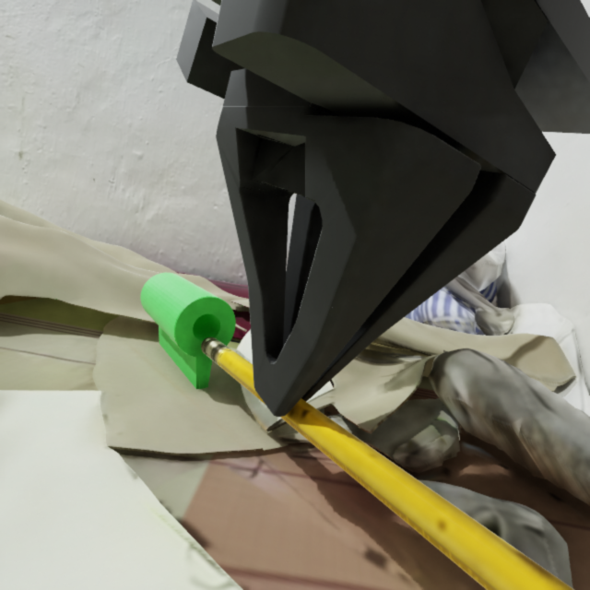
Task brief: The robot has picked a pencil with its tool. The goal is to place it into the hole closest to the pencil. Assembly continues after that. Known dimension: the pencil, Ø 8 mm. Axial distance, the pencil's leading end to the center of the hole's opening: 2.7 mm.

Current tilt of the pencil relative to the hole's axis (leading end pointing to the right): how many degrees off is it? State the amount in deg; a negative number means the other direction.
-1
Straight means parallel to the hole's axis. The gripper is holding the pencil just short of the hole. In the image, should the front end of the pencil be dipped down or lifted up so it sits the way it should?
up
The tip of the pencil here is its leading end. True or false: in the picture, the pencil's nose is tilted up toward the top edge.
False
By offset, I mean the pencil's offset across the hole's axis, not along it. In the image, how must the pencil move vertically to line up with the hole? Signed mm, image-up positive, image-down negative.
+7 mm
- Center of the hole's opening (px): [206, 327]
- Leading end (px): [208, 345]
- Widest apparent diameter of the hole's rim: 30 px
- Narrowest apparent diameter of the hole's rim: 25 px
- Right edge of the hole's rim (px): [220, 324]
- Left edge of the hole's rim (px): [192, 330]
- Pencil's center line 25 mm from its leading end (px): [234, 364]
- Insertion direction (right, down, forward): [-0.57, -0.21, 0.79]
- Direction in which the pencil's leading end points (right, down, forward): [-0.59, -0.18, 0.79]
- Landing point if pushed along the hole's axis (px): [206, 342]
